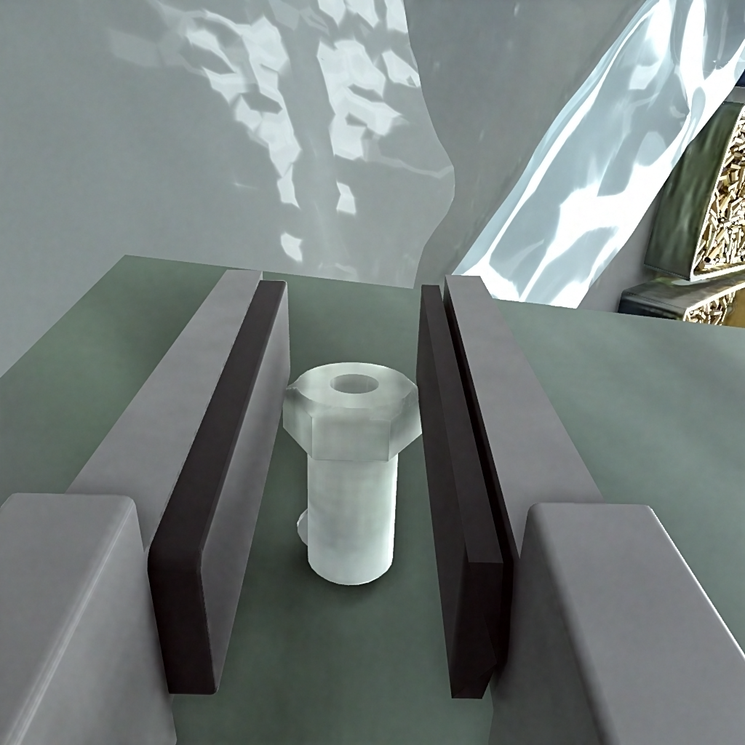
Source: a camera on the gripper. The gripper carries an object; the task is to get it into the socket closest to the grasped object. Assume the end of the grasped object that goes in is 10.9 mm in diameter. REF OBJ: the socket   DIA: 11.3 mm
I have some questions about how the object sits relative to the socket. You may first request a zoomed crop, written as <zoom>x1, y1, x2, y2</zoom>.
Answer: <zoom>100, 295, 550, 745</zoom>
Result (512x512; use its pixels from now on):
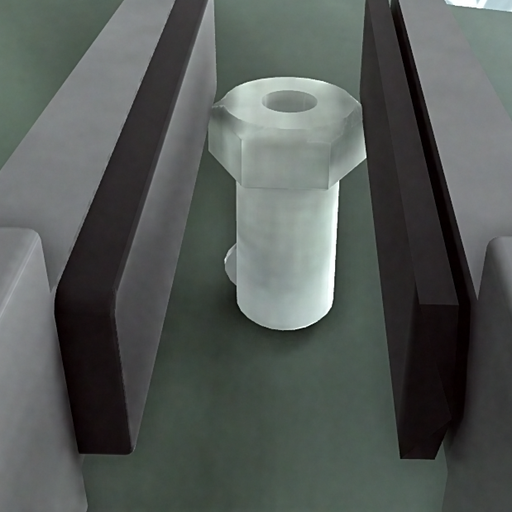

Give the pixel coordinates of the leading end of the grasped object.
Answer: [284, 301]

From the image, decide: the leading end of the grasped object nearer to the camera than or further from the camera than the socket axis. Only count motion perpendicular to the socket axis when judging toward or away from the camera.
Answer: Nearer

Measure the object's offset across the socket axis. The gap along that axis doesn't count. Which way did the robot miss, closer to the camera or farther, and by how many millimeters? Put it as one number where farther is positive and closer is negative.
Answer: -7.8 mm

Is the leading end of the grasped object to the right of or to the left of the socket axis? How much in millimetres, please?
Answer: Right, 2.3 mm

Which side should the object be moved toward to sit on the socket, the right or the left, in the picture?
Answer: left

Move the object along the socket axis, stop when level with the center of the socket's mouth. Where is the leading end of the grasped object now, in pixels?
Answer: [283, 313]

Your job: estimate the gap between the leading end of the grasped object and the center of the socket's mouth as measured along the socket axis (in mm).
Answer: 2.0 mm

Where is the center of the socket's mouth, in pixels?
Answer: [270, 265]

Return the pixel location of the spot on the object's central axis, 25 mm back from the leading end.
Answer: [289, 101]

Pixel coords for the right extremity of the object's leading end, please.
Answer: [332, 304]

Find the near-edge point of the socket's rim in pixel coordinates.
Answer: [265, 298]

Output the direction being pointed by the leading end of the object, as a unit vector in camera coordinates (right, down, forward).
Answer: [-0.03, 0.92, 0.38]

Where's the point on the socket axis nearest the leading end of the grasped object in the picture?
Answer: [271, 253]

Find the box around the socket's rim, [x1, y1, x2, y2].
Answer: [224, 234, 315, 298]

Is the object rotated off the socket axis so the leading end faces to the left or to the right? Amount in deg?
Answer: Right, 5.1°

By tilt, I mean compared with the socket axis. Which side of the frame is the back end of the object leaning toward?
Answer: Left

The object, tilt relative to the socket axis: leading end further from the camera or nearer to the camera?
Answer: Nearer

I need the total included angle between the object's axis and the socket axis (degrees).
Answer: 8.8°
